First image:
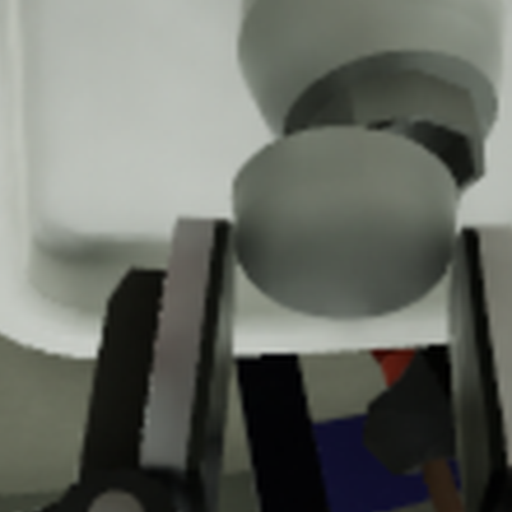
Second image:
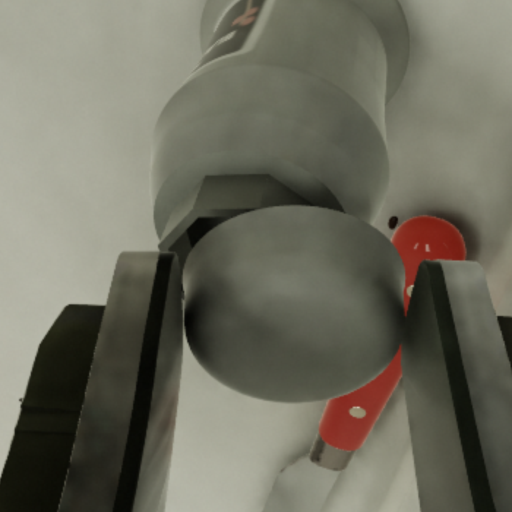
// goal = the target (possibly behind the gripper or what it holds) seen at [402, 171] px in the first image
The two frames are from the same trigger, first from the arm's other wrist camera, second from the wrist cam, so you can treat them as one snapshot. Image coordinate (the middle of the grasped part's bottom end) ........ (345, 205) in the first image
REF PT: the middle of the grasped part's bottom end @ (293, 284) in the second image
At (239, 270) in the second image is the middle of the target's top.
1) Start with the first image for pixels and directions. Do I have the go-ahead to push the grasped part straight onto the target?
No. Tilt the grasped part's back end 8° to the right and 6° away from the viewer, pivoting on its leading end. Move the grasped part 8.3 mm to the right. Then guide it straight on.
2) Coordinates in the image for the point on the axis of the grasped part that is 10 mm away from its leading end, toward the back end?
(344, 266)
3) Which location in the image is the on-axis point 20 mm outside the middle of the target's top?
(432, 299)
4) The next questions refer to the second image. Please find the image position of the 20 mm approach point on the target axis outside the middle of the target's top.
(205, 391)
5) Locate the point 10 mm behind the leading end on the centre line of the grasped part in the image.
(294, 349)
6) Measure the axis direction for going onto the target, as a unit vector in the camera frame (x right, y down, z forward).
[0.16, -0.53, 0.83]
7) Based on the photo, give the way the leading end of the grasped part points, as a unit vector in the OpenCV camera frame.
[0.00, -0.60, 0.80]
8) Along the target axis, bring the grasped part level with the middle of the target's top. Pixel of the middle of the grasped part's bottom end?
(297, 267)
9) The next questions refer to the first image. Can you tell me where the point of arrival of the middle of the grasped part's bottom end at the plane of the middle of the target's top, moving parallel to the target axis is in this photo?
(341, 186)
